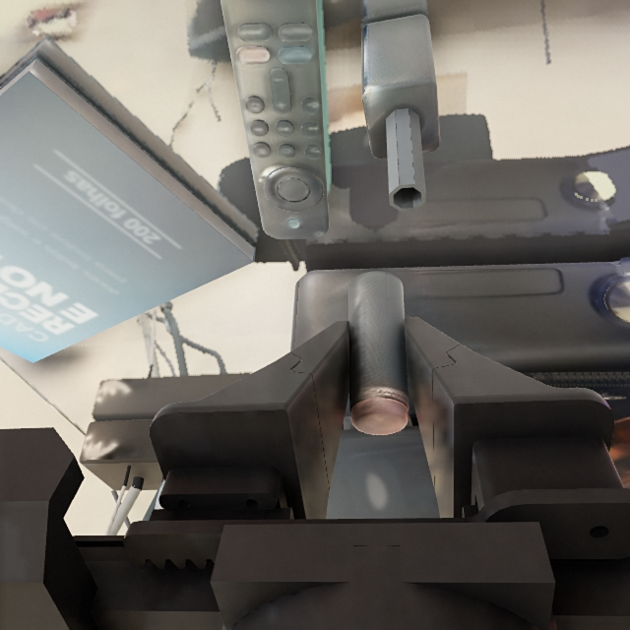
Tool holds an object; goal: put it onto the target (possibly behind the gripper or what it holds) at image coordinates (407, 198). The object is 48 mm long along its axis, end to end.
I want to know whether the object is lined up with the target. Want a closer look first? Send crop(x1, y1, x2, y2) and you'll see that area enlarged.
crop(180, 130, 490, 440)
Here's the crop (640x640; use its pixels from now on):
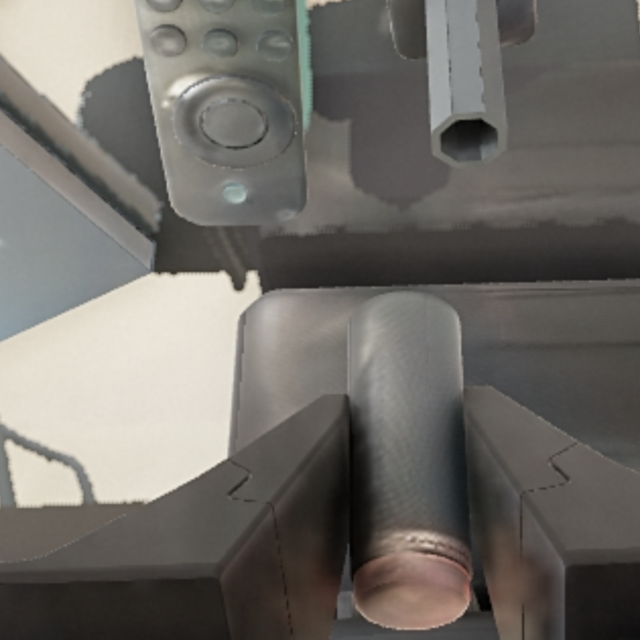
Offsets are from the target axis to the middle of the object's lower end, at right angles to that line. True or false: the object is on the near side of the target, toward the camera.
False
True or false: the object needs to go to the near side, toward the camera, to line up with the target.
True
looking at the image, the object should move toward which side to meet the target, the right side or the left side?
the right side
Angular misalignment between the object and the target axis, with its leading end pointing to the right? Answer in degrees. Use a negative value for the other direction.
-0.4
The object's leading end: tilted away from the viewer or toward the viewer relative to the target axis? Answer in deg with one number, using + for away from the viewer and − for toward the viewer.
0.8
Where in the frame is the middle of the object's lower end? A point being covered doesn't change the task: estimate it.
(403, 327)
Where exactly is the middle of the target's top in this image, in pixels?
(469, 140)
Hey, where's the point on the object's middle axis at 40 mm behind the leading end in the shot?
(410, 559)
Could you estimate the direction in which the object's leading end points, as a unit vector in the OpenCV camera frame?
[0.04, -0.81, 0.59]
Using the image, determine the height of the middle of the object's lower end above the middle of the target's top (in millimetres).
32 mm
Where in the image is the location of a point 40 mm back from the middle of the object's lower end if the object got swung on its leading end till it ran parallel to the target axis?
(408, 561)
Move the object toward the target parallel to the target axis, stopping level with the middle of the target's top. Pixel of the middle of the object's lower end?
(400, 178)
